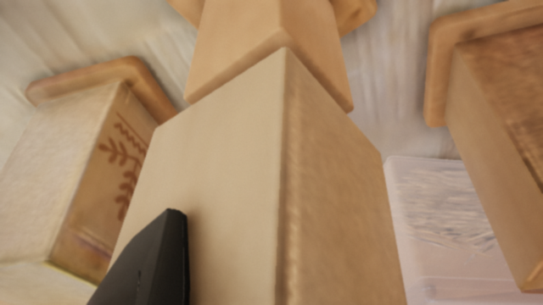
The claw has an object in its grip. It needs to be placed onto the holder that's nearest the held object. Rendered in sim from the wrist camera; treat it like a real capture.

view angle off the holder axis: 43 deg
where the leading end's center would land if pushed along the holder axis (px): [269, 129]
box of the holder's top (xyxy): [179, 24, 357, 160]
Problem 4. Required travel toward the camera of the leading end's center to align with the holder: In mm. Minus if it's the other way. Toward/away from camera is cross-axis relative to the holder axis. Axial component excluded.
8.7
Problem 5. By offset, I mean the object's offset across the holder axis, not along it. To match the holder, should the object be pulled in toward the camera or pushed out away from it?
Pulled in
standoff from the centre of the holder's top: 4.5 mm
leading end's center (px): [269, 141]
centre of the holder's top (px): [270, 105]
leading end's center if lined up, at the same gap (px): [270, 117]
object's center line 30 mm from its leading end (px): [262, 251]
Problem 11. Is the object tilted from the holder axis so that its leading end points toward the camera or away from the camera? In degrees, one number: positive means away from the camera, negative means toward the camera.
-2
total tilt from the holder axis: 3 deg
